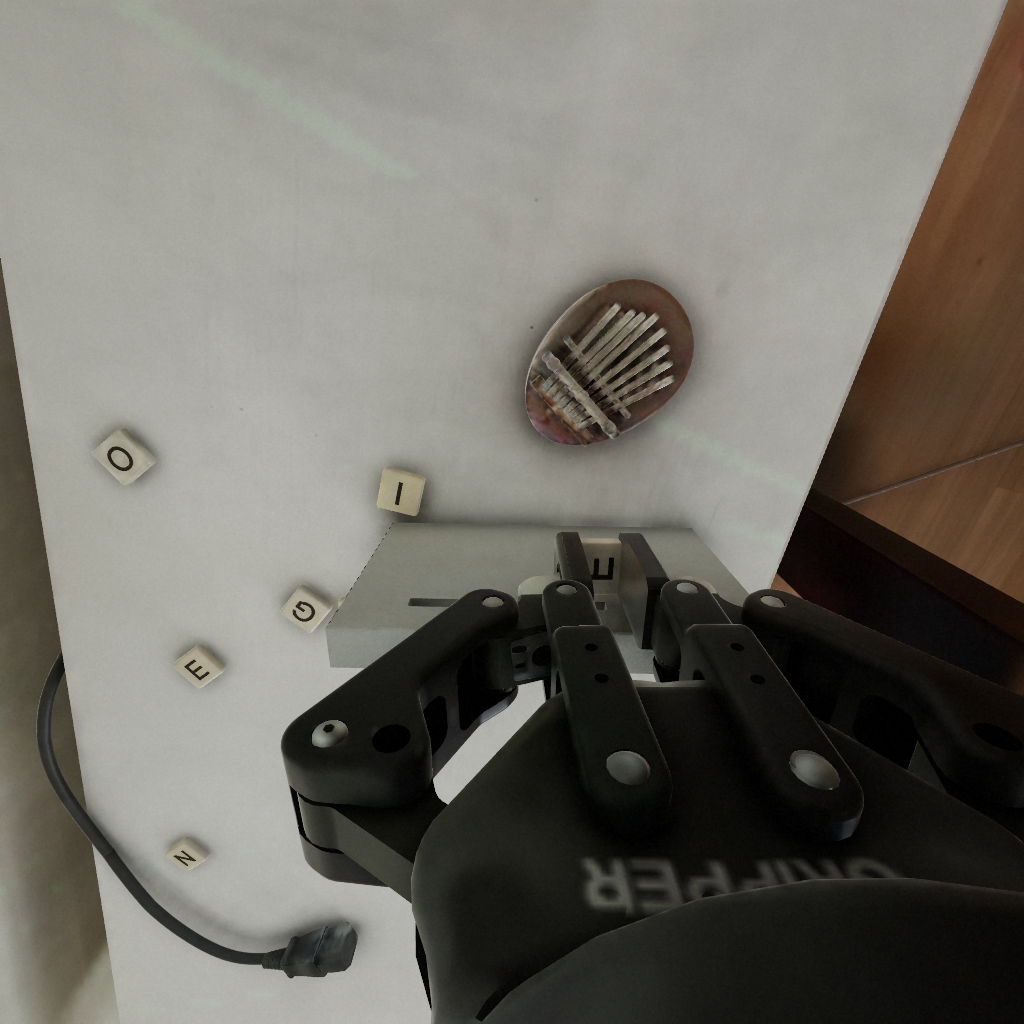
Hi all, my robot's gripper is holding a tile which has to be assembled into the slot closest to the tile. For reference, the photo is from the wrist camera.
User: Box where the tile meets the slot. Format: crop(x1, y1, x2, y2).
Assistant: crop(550, 510, 690, 650)
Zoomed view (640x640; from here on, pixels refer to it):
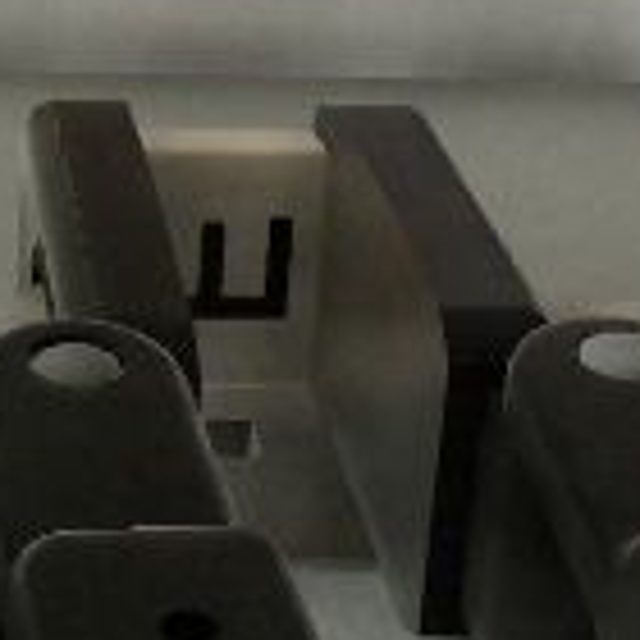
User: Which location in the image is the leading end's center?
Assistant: x=200, y=377
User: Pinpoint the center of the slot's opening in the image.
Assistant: x=125, y=436
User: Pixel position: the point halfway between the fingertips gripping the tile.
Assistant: x=205, y=230
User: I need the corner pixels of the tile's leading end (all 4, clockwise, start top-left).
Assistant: x=69, y=361, x=322, y=362, x=334, y=393, x=75, y=391
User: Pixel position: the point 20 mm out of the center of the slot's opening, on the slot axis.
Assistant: x=142, y=191
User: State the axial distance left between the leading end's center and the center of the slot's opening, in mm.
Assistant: 3.4 mm
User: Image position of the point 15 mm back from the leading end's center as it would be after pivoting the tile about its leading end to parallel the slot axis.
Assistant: x=215, y=195
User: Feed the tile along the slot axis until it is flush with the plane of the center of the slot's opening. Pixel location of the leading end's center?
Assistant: x=197, y=417
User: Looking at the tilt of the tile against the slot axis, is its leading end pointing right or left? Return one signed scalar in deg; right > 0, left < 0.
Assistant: 1
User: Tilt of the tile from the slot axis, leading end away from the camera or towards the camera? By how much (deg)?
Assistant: towards, 1 degree
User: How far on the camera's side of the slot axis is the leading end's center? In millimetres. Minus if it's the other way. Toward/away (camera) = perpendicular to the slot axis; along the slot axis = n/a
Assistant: -3.9
